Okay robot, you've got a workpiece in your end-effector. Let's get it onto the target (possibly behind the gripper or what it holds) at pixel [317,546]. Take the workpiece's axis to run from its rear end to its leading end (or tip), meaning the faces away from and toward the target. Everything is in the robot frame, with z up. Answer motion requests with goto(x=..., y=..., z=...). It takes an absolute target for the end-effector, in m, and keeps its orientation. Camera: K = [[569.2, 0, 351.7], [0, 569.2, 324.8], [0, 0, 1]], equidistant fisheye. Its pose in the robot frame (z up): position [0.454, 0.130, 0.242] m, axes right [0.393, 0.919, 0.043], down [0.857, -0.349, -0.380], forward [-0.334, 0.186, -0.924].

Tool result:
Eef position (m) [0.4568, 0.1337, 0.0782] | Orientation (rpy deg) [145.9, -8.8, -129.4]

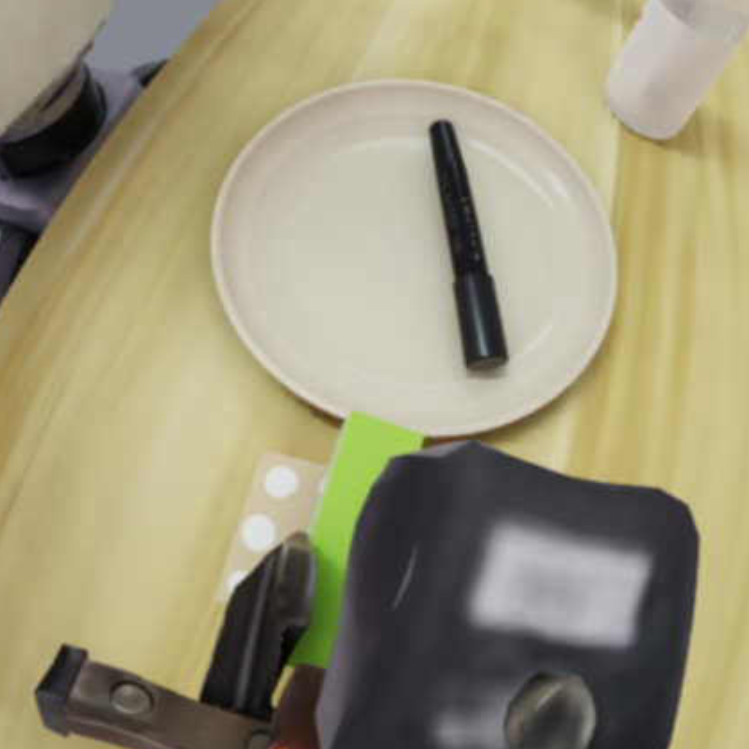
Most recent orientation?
[145.9, -8.8, -129.4]
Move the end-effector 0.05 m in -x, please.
goto(x=0.4068, y=0.1337, z=0.0782)
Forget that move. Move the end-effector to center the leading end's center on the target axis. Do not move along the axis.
goto(x=0.4534, y=0.1264, z=0.0782)
